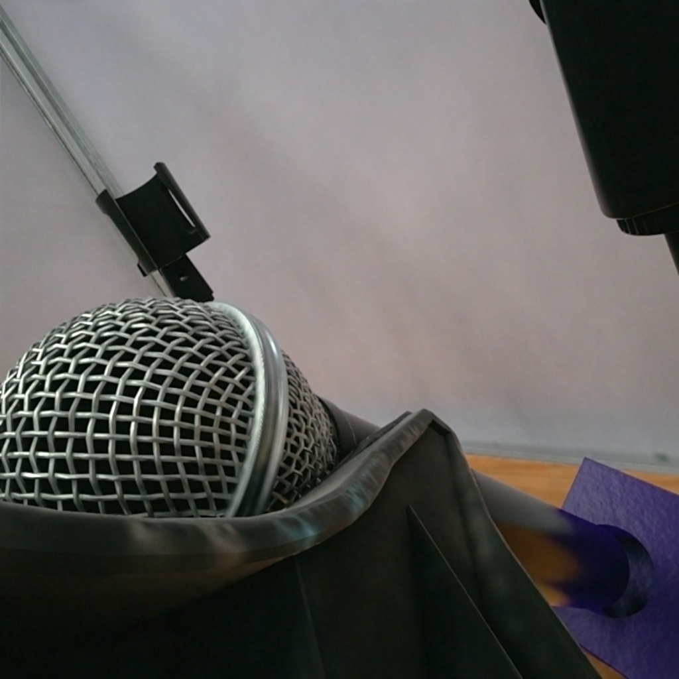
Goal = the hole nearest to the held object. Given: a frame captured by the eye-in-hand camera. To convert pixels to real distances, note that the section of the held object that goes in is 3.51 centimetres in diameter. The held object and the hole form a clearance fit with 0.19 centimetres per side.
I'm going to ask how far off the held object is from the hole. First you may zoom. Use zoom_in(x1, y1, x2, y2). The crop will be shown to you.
zoom_in(449, 440, 679, 670)
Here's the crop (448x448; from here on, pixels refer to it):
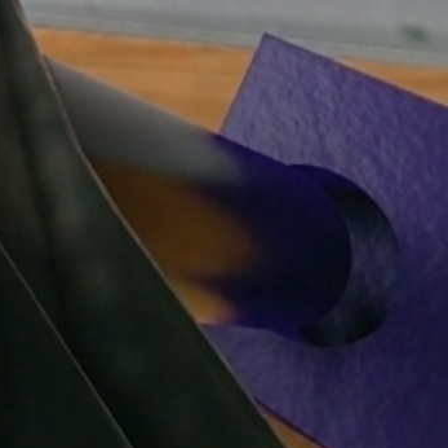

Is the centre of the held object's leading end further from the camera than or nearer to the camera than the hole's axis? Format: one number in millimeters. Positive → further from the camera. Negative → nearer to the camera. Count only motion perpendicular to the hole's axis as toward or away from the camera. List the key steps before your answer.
Leading end at (265, 241), hole at (306, 251)
Gap along the axis ≈ 16.4 mm
Pushed straight in, it lands at (290, 253)
Its miss has a component of 14.7 px further from the camera
Scale that way ≈ 4.89 px/mm
Offset = 14.7 / 4.89 = 3.0 mm
Final answer: 3.0

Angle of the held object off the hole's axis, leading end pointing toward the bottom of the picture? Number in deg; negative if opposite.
-3

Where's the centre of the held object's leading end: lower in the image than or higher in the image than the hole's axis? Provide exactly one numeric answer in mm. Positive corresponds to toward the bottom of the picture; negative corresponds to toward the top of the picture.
2.0

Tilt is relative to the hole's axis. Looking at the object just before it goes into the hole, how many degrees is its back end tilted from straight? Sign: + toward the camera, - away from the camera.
+2°

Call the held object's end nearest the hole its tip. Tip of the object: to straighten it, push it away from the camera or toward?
Toward
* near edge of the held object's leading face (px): (350, 283)
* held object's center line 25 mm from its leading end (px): (225, 230)
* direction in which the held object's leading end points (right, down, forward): [0.65, 0.38, 0.65]
